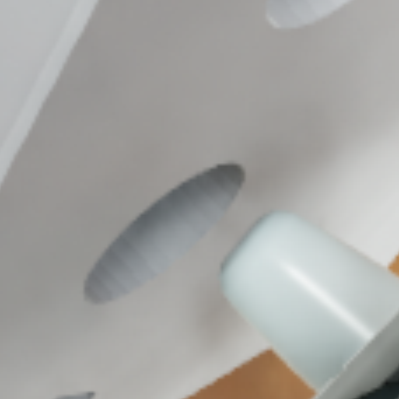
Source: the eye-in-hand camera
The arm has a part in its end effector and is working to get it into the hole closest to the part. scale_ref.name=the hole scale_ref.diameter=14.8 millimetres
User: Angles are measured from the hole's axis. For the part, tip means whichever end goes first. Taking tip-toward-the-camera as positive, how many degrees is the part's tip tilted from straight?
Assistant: 18 degrees
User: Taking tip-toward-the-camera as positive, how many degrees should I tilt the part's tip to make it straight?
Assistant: -18 degrees
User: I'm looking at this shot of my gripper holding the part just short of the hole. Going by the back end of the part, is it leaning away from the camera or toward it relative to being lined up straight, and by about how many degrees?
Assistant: Away from the camera, 18°
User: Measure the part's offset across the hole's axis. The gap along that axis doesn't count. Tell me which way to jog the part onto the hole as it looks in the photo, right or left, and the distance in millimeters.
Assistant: Left, 4 millimeters
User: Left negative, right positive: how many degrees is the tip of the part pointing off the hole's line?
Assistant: -8°
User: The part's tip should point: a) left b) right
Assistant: b
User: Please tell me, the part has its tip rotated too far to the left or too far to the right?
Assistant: Too far to the left.
